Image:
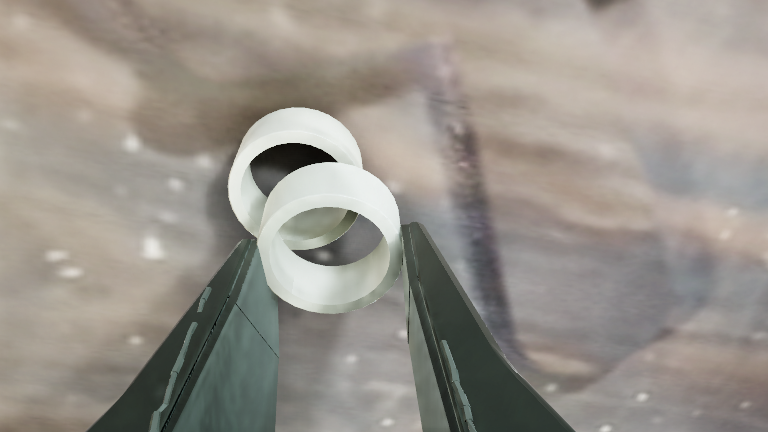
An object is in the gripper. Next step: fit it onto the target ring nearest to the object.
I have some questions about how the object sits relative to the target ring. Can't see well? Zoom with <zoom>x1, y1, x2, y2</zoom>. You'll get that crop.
<zoom>110, 0, 490, 380</zoom>
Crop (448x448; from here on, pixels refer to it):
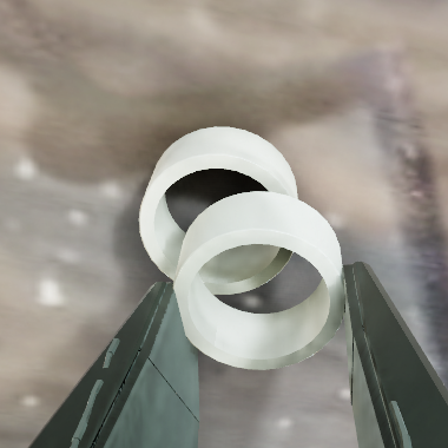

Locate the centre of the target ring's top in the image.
(219, 228)

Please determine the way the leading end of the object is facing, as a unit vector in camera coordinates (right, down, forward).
[-0.04, -0.53, 0.85]

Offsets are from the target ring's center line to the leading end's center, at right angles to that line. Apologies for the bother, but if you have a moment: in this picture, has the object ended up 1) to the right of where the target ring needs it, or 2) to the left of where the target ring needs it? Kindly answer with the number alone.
1

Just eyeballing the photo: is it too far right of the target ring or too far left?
It's too far right.

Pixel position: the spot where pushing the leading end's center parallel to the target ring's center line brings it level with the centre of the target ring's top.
(262, 252)

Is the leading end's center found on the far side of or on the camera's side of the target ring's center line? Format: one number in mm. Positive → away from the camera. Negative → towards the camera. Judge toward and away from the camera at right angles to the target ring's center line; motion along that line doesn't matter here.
3.0

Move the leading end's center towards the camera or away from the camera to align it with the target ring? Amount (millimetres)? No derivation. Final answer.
3.0 mm towards

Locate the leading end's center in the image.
(261, 261)

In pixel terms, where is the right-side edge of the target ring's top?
(299, 236)

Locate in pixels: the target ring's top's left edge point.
(137, 220)

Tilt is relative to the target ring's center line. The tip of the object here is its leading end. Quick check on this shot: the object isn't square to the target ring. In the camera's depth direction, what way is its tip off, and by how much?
Toward the camera, 3°

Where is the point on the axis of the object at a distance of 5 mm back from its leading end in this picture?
(260, 282)

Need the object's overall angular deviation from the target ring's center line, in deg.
3
